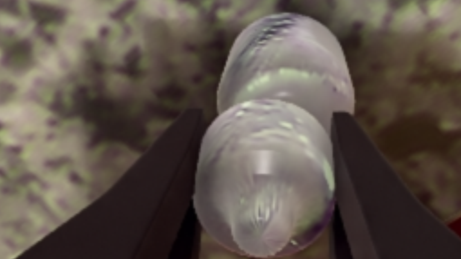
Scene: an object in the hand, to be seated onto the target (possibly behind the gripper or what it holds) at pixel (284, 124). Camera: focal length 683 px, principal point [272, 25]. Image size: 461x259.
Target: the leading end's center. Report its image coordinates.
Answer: [266, 156]

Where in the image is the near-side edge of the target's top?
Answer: [287, 86]

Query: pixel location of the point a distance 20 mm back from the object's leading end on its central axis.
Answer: [261, 232]

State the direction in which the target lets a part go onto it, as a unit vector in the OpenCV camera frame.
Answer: [0.03, -0.35, 0.94]

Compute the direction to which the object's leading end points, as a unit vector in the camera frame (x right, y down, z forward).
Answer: [0.03, -0.37, 0.93]

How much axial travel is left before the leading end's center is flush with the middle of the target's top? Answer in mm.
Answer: 21 mm

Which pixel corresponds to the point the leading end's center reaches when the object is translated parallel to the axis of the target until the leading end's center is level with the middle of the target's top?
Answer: [271, 99]

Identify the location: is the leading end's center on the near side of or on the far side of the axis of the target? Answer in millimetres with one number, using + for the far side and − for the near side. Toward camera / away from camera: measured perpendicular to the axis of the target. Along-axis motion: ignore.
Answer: -6

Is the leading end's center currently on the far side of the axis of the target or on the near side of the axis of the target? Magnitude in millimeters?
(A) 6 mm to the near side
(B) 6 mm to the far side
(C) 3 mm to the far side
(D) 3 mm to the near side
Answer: A
